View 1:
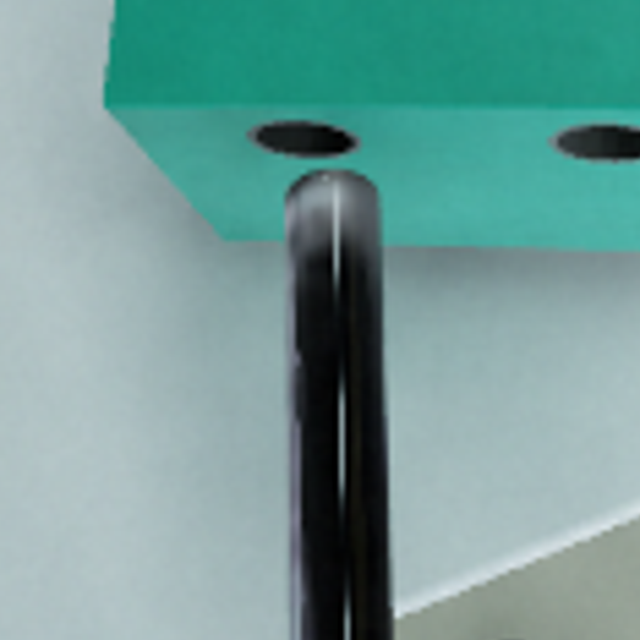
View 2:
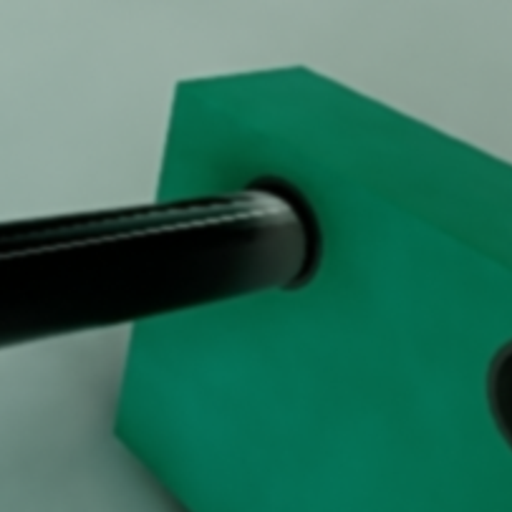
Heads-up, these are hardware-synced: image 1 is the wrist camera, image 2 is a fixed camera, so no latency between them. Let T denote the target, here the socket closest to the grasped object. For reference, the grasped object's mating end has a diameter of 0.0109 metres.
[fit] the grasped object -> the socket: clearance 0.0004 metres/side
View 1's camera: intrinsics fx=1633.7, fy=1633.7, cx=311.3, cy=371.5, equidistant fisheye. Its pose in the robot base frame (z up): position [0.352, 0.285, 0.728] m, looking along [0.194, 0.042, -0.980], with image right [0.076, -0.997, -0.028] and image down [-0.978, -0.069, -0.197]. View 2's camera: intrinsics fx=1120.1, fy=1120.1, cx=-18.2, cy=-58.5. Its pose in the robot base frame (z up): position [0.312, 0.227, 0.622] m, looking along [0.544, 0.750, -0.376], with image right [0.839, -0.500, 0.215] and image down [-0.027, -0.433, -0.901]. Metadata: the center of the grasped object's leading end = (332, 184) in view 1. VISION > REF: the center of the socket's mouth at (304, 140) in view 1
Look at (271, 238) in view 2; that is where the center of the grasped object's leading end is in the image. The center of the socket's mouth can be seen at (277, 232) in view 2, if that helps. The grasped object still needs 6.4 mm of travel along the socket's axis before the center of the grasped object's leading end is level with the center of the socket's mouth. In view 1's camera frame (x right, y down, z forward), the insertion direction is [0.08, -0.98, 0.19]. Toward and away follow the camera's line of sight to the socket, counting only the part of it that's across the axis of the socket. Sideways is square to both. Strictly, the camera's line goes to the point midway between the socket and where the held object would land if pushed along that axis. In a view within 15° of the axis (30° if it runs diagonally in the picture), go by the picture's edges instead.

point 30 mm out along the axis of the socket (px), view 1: (284, 389)
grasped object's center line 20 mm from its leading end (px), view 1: (335, 346)
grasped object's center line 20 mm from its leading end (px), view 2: (159, 257)
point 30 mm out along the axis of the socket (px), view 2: (82, 279)
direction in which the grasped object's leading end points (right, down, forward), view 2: [0.74, 0.08, 0.66]
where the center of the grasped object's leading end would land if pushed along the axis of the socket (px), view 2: (308, 228)
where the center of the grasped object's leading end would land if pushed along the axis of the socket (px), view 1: (336, 132)
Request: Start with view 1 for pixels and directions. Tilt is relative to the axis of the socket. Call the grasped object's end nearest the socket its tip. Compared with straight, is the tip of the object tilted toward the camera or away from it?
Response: The tip is tilted 9.5° away from the camera.
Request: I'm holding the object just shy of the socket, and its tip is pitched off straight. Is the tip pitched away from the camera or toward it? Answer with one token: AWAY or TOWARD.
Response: AWAY
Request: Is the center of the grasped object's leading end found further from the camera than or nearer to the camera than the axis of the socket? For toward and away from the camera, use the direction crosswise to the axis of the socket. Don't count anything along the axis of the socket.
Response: nearer
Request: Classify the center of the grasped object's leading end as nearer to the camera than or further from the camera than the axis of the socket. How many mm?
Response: 4 mm nearer
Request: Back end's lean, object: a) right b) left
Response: a
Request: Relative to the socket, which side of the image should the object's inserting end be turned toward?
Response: Right
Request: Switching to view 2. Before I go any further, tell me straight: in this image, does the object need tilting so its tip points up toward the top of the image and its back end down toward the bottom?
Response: Yes
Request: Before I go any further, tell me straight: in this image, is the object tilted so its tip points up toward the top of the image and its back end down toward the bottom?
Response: No
